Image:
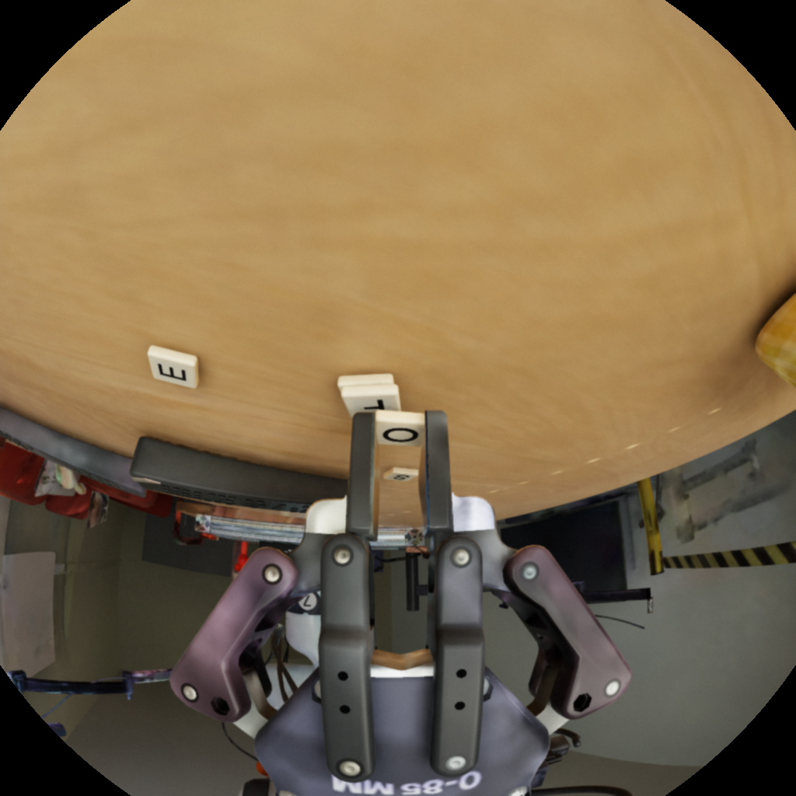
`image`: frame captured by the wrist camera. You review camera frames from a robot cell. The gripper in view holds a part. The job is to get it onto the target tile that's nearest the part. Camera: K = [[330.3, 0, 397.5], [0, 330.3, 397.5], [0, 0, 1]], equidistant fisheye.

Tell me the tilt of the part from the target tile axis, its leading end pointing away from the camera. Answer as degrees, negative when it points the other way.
4

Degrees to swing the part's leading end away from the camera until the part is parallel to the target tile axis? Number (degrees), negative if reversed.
-4

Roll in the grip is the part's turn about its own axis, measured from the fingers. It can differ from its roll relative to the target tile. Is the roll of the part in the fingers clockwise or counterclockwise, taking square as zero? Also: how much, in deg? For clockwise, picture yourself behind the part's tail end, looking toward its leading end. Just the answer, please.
Clockwise, 9°

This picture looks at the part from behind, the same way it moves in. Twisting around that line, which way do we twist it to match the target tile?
Counterclockwise.

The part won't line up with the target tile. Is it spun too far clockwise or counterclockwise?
It's spun 13° too far clockwise.

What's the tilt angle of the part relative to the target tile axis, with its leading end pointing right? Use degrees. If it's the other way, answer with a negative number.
1

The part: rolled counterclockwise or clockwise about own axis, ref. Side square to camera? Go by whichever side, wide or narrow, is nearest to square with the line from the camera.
Clockwise
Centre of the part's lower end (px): (400, 424)
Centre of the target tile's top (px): (372, 407)
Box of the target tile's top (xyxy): [339, 393, 401, 419]
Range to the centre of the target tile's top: 11.3 cm
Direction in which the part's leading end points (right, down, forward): [0.00, -0.85, 0.52]
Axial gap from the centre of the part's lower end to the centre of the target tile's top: 0.006 m
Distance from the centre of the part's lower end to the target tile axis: 0.009 m
